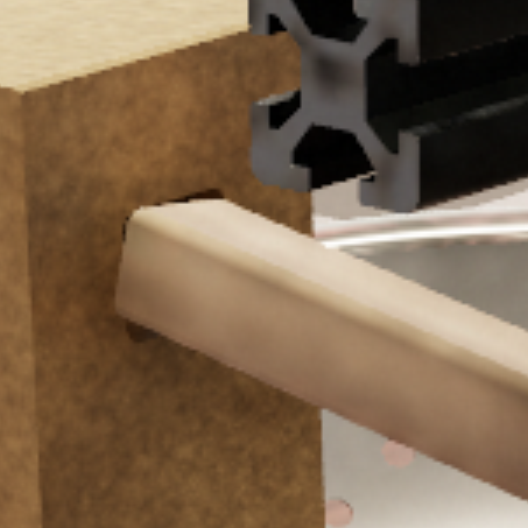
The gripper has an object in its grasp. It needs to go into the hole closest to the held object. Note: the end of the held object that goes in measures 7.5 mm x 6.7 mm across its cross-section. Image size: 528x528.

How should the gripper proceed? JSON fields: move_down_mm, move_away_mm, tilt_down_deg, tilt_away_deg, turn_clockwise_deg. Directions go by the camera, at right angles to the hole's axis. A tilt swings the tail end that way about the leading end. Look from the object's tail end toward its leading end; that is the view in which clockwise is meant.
{"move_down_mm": 0.5, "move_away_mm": 2.2, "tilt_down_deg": -9, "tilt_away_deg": -3, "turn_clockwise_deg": -7}
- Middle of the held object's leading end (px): (161, 253)
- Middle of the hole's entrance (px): (176, 265)
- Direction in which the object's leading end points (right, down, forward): [-0.67, -0.29, 0.69]
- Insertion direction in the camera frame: [-0.67, -0.14, 0.73]
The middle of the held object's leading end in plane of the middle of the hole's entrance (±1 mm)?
Yes
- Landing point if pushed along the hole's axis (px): (151, 251)
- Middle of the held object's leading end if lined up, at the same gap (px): (186, 267)
